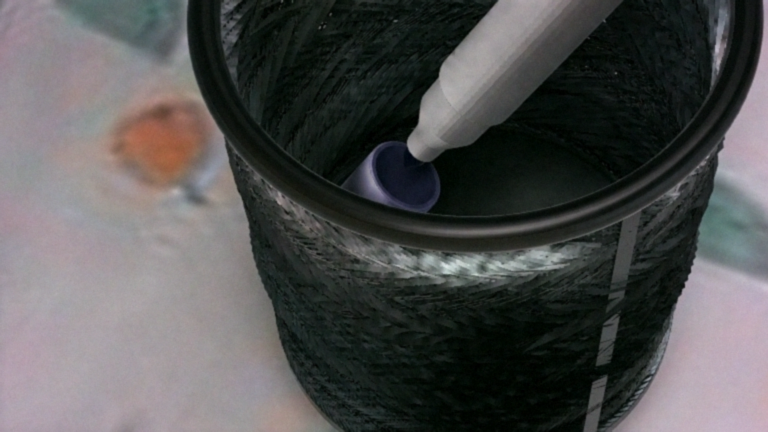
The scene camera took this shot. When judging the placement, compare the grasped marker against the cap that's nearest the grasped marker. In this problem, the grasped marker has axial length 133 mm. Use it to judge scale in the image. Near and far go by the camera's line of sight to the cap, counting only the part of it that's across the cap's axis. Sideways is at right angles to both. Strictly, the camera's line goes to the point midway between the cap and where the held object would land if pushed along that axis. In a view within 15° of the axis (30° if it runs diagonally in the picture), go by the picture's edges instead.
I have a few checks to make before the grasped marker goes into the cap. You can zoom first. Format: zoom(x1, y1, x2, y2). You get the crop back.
zoom(310, 50, 510, 250)
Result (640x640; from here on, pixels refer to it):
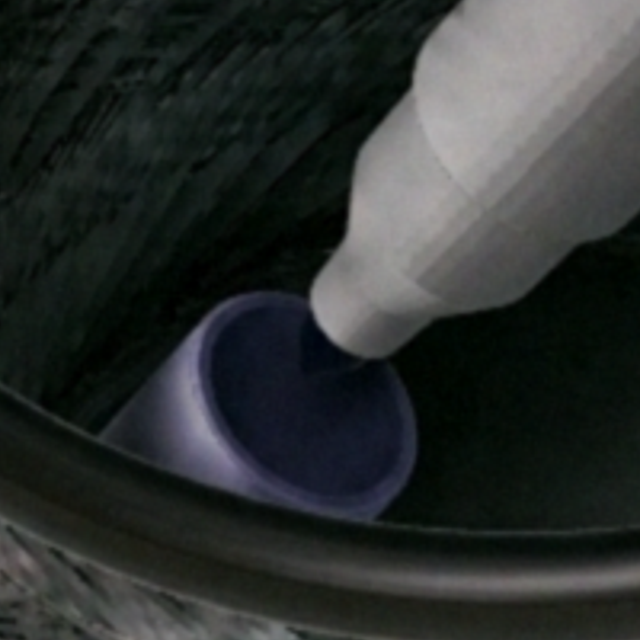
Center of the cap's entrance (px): [307, 400]
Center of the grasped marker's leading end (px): [309, 363]
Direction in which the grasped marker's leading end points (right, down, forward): [-0.47, 0.49, 0.74]
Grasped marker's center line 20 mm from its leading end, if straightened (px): [482, 183]
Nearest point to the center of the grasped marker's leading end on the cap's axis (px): [335, 370]
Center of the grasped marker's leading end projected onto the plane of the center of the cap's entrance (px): [280, 393]
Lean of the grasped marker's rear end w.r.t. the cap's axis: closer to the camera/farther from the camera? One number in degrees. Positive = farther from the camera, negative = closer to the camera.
-1.5
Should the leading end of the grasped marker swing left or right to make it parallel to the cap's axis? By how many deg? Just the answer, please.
0.4° left
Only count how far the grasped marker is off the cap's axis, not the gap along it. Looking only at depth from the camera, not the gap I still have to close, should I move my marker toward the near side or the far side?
Toward the far side.
